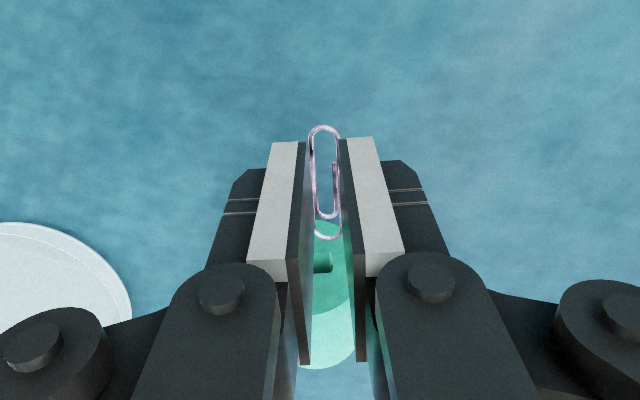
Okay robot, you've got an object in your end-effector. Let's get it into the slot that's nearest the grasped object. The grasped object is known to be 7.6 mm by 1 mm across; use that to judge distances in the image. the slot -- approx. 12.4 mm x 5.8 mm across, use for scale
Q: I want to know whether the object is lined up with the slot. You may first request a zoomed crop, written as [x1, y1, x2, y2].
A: [250, 130, 430, 310]
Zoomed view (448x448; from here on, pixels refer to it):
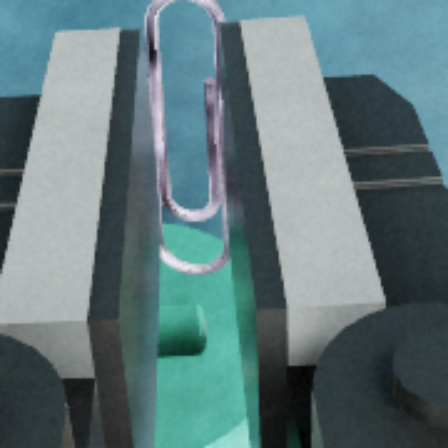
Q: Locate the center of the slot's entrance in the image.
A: (142, 332)
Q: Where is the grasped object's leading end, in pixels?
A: (195, 274)
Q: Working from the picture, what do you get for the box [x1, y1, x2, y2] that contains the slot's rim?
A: [78, 303, 208, 362]
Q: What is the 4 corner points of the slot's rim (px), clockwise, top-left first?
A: (79, 311), (205, 303), (208, 354), (78, 362)
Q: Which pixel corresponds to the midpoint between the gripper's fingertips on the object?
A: (188, 172)
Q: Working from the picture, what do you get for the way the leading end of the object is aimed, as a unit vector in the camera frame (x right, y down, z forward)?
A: [0.06, 0.83, 0.56]
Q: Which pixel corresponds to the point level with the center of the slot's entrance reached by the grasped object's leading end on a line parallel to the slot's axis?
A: (198, 311)
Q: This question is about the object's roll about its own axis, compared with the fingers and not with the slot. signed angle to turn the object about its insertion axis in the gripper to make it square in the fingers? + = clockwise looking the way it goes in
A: -12°
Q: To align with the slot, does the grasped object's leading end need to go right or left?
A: Left
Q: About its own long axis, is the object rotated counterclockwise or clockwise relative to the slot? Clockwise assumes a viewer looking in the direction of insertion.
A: Clockwise
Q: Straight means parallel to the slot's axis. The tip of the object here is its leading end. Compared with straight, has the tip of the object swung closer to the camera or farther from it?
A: closer
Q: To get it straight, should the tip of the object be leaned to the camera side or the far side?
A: Lean it 16° to the far side.
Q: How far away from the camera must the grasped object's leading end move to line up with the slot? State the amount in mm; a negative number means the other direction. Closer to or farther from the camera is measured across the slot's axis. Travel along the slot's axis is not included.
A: -2
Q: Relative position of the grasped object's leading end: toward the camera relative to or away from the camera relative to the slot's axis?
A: Away
